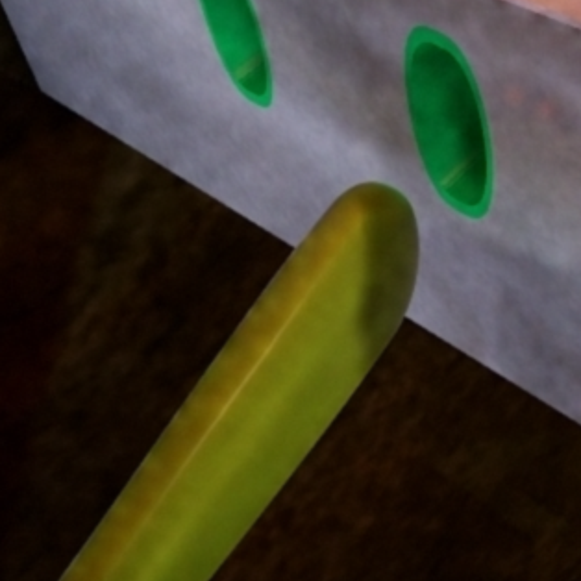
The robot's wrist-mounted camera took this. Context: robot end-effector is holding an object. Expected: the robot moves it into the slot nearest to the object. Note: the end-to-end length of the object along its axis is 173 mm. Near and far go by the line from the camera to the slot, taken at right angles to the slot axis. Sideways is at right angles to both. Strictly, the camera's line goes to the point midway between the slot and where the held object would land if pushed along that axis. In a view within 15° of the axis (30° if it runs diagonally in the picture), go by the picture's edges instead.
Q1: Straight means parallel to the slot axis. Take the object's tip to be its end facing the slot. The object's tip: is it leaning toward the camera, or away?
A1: away

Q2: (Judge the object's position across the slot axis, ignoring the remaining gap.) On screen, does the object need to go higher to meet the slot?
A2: Yes

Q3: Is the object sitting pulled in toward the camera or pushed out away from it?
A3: Pushed out away from the camera, 6.1 mm.

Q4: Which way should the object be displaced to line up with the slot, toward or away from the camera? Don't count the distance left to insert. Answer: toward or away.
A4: toward

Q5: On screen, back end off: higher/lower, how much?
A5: Lower, 9°
